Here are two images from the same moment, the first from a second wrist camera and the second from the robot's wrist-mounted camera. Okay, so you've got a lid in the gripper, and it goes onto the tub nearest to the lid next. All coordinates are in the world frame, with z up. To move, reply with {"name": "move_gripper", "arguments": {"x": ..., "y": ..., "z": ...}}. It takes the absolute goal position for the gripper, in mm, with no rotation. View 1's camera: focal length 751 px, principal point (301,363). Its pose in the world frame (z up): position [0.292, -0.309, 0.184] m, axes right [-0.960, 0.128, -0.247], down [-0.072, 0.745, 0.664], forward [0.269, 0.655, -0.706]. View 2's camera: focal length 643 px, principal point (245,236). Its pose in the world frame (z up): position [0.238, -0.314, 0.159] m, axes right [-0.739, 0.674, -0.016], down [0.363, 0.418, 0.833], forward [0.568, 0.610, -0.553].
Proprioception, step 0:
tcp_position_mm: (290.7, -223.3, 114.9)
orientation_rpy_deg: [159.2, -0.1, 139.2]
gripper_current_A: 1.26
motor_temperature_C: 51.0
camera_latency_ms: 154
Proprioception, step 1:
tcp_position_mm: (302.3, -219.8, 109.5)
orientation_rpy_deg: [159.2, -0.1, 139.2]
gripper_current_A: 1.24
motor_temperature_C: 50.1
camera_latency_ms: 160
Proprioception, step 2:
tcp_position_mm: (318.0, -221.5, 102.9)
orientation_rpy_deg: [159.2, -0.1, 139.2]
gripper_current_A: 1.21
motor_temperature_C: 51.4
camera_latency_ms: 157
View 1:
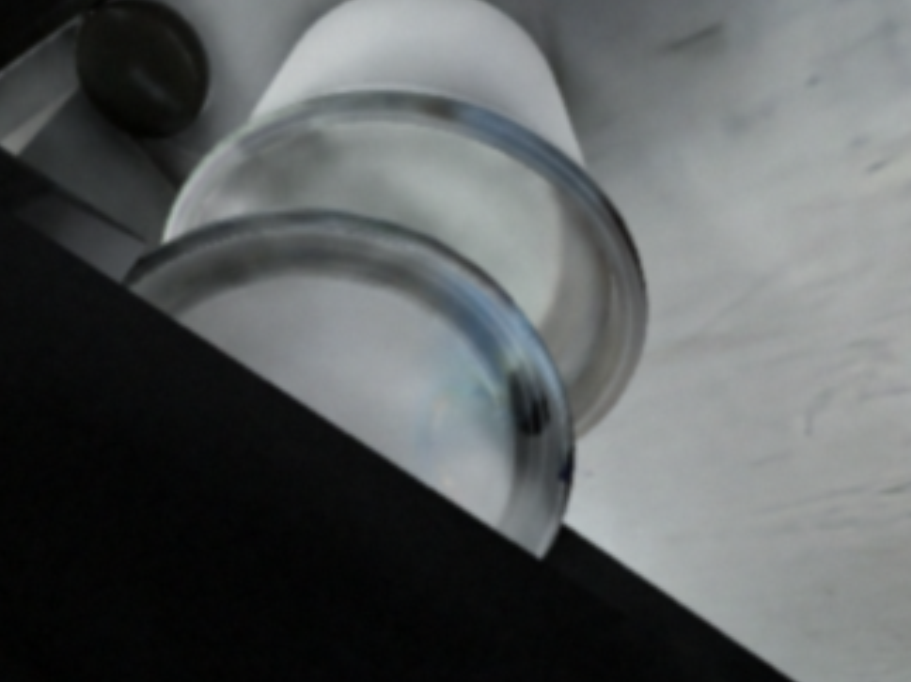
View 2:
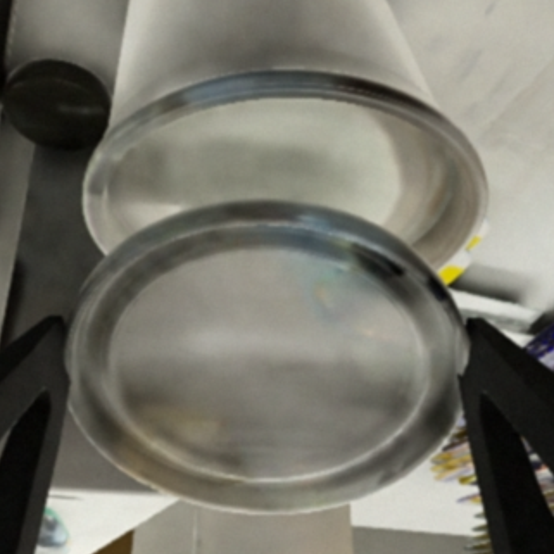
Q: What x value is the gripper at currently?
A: 318.0
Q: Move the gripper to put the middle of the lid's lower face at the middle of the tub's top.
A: {"name": "move_gripper", "arguments": {"x": 309.4, "y": -224.9, "z": 72.8}}
